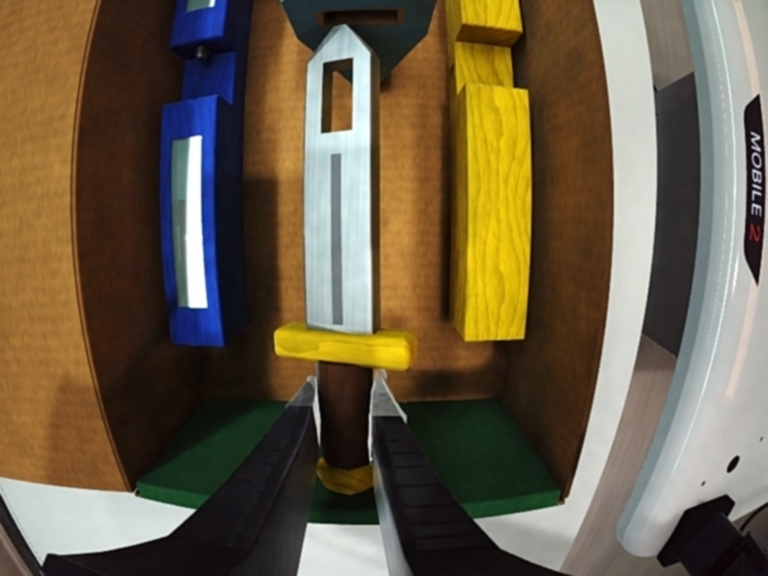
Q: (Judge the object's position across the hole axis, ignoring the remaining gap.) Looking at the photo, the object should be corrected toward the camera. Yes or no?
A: Yes
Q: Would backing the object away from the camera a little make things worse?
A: Yes
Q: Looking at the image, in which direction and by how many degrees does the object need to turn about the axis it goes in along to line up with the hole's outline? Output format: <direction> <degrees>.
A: clockwise 17
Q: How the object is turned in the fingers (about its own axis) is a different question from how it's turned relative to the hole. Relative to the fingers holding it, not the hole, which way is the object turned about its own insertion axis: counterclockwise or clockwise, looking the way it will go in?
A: Counterclockwise
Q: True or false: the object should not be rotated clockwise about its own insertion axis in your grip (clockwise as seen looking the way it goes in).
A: False
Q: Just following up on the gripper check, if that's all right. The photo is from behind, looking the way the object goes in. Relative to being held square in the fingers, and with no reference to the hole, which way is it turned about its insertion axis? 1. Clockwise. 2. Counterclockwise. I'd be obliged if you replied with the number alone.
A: 2
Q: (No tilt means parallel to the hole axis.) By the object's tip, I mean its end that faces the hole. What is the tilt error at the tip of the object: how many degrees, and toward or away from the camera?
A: 2° away from the camera
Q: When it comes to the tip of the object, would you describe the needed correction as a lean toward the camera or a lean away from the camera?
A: Toward
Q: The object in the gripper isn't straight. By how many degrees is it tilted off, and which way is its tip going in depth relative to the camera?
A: 2°, tip away from the camera
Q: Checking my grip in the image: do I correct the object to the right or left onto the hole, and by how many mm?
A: Right, 5 mm
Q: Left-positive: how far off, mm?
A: 5 mm
